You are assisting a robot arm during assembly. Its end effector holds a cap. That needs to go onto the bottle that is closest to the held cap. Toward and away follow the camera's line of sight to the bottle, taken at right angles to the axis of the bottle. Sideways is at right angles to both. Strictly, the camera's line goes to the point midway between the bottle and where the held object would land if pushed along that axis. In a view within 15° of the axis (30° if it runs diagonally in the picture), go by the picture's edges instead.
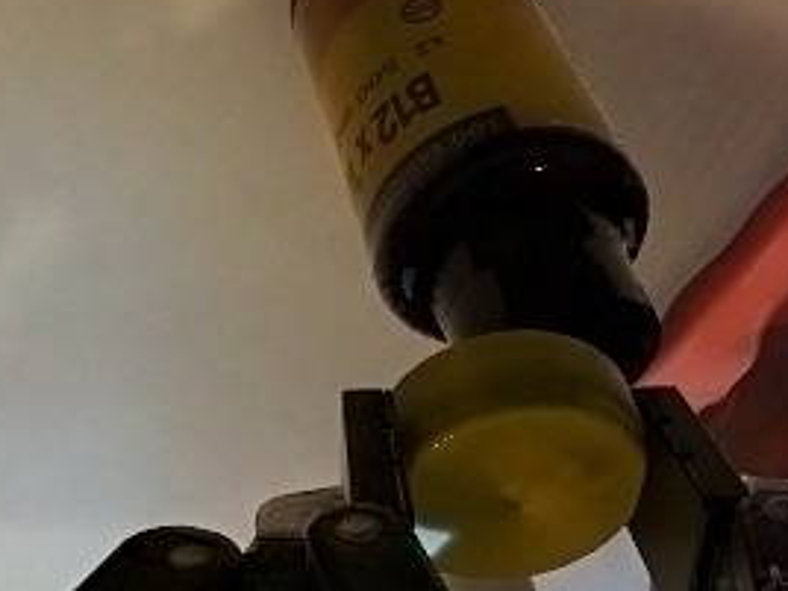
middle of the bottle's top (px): (567, 366)
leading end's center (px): (504, 430)
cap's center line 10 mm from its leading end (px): (514, 479)
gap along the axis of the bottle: 7.9 mm
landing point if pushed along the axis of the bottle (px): (489, 389)
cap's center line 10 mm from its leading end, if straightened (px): (522, 485)
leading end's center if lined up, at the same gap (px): (583, 407)
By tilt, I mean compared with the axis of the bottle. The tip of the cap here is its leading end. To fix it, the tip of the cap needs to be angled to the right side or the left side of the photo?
It needs to be angled to the left side.
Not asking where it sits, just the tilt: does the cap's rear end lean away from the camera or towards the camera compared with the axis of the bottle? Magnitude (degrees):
towards, 13.5°
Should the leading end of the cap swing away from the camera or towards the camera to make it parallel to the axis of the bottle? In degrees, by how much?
towards, 13.5°
